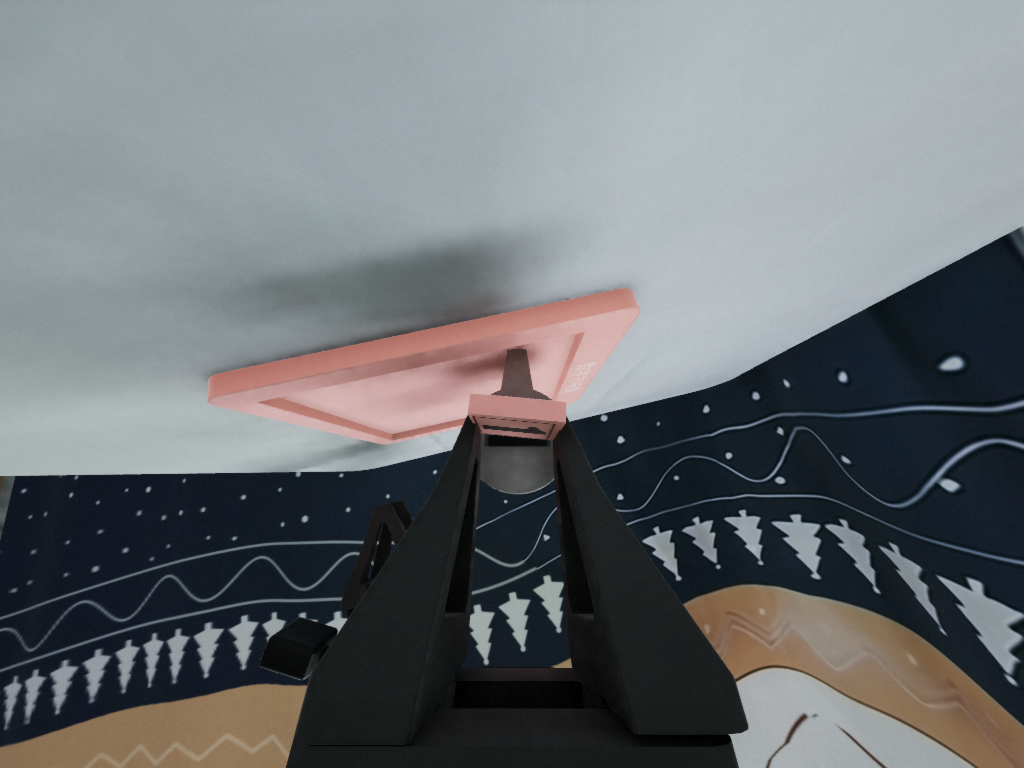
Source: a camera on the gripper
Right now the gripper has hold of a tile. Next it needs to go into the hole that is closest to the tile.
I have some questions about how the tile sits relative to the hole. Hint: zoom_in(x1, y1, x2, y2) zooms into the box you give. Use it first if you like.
zoom_in(470, 380, 590, 500)
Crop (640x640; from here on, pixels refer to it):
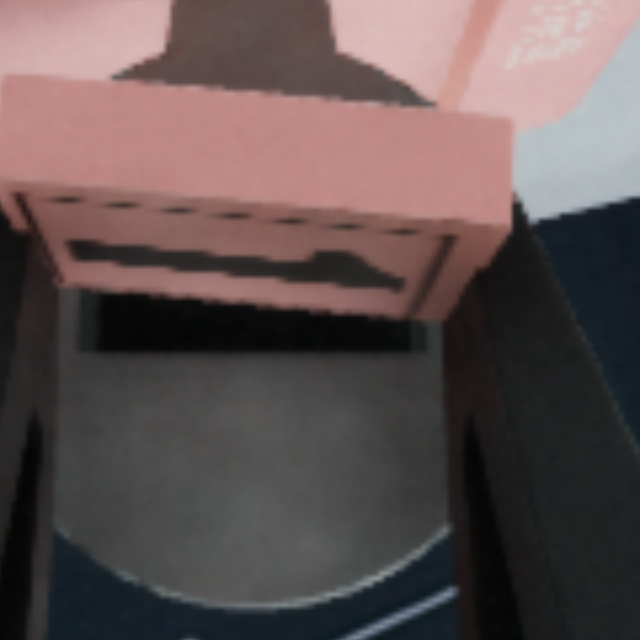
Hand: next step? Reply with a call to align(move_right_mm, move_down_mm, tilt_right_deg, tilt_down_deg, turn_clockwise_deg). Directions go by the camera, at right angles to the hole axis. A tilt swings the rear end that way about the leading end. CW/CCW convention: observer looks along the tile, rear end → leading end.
align(-0.3, 0.4, -1, 4, -5)
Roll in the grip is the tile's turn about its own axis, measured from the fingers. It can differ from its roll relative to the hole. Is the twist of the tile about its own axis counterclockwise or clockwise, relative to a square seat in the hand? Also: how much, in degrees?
5.8 deg clockwise
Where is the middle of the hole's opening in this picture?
[251, 309]
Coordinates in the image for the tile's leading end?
[250, 259]
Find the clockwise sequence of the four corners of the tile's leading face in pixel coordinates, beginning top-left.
[54, 197], [456, 234], [451, 324], [42, 285]
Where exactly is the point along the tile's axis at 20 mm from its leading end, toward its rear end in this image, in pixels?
[251, 191]
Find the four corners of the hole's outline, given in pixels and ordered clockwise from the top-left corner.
[78, 266], [425, 265], [427, 353], [76, 353]
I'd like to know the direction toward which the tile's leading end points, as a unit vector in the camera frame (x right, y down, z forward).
[0.01, 0.35, 0.94]
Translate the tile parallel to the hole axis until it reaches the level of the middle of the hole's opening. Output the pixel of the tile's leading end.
[254, 305]
